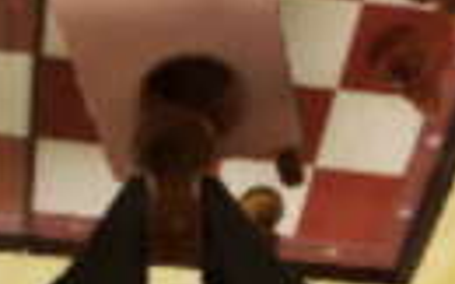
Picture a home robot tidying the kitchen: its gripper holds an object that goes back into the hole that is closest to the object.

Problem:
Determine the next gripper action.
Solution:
Shift the object 4 mm right and 3 mm to the near side. Then slide it straight in.
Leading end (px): (172, 140)
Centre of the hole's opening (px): (192, 101)
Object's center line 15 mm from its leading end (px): (174, 195)
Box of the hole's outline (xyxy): [138, 54, 245, 144]
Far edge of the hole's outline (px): (194, 144)
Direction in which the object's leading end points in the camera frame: [-0.01, -0.43, 0.90]
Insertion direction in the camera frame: [-0.01, -0.45, 0.89]
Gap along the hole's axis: 8 mm
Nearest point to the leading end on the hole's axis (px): (194, 127)
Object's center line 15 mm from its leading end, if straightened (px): (174, 196)
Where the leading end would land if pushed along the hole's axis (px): (171, 113)
